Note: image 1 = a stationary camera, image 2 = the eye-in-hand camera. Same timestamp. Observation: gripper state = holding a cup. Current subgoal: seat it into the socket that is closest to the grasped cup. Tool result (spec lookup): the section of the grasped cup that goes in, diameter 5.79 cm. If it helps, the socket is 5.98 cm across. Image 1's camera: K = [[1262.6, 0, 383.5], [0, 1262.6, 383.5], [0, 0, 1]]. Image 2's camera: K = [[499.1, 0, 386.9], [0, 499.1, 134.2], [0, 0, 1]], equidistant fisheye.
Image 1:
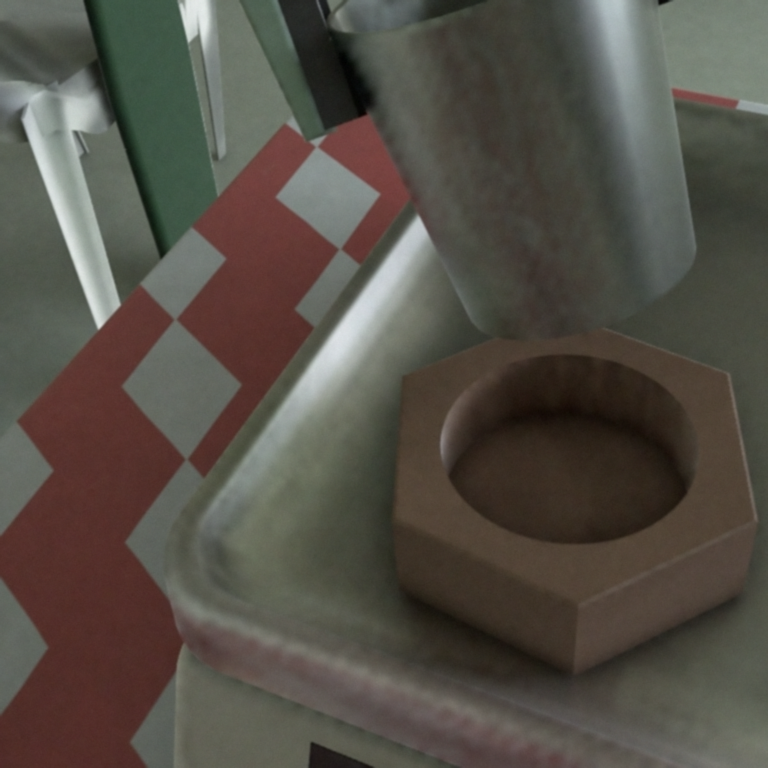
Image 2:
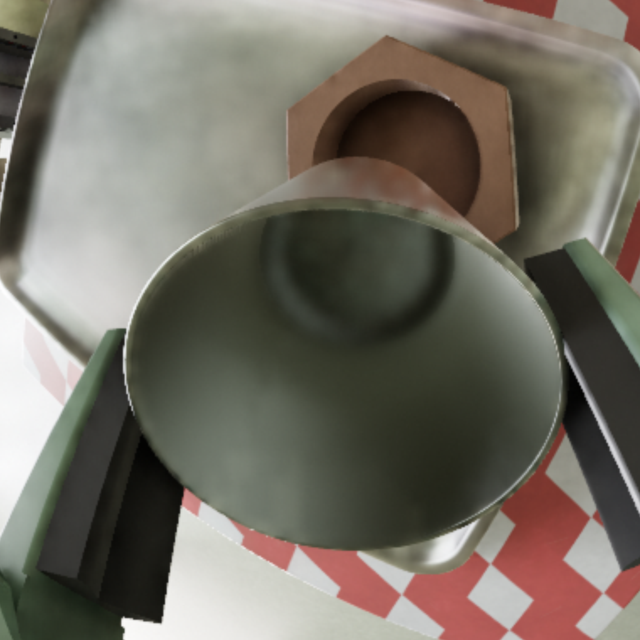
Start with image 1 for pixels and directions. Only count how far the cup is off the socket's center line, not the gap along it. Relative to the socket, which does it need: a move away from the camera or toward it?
toward
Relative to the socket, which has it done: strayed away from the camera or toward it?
away
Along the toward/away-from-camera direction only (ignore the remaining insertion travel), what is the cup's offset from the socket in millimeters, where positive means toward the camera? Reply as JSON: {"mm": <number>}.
{"mm": -25.2}
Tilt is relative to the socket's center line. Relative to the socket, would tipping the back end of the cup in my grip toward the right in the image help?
Yes
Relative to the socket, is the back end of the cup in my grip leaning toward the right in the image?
No
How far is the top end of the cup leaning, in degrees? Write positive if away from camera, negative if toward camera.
+13°
